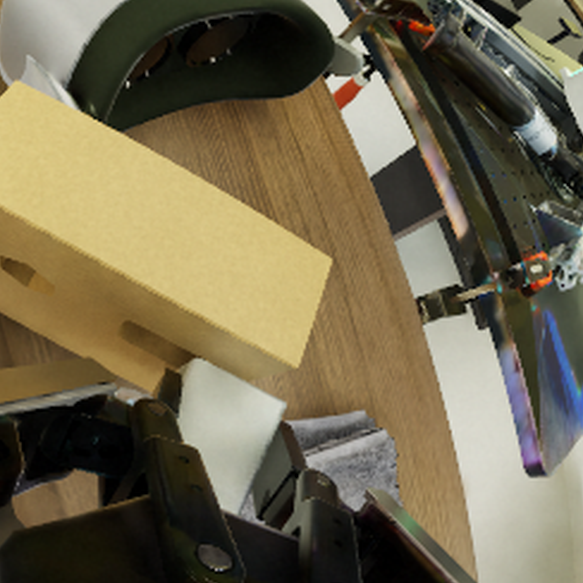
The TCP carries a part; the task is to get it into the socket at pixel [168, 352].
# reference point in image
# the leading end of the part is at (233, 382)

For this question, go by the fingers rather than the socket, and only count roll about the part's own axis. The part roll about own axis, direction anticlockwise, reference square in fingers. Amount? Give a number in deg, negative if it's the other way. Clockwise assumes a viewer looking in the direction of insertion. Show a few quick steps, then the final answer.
Across its leading end, its midline runs from (188, 358) to (275, 403)
Square in the fingers, that would run from (186, 359) to (278, 403)
So it's rolled about 7° clockwise
Answer: -7

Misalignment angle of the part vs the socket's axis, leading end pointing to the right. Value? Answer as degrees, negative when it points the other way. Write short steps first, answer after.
Leading end at (233, 382)
20 mm back along its center line: (212, 432)
If it were straight, that would be at (212, 432)
The difference has a component of 0.7 px to the left
At about 2.84 px/mm, that's 0.7 / 2.84 = 0.2 mm
Its back end leans asin(0.2 / 20) = 1° that way, so its leading end points to the right
Answer: +1

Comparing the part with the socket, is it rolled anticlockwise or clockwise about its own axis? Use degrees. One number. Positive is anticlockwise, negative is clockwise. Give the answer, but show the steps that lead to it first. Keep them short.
Across its leading end, its midline runs from (188, 358) to (275, 403)
Matched to the socket, that would run from (188, 358) to (275, 403)
So it's rolled about 0°
Answer: 0

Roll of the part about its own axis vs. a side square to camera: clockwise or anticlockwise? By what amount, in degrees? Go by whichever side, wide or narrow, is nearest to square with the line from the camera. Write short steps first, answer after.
Across its leading end, its midline runs from (188, 358) to (275, 403)
Square to the camera, that would run from (185, 362) to (281, 401)
So it's rolled about 20° clockwise
Answer: clockwise, 20 deg

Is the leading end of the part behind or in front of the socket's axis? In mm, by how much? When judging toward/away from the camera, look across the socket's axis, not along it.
Can't tell exactly from this view: probably between 2.0 mm in front and 11.0 mm behind. A closer look or another angle would help.
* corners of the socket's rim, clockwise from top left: (126, 318), (229, 372), (203, 381), (113, 334)
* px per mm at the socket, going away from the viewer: 0.8
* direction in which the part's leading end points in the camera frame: [0.39, -0.84, 0.37]
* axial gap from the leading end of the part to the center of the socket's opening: 0.2 mm
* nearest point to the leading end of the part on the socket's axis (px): (168, 353)
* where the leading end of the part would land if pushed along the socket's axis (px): (233, 381)
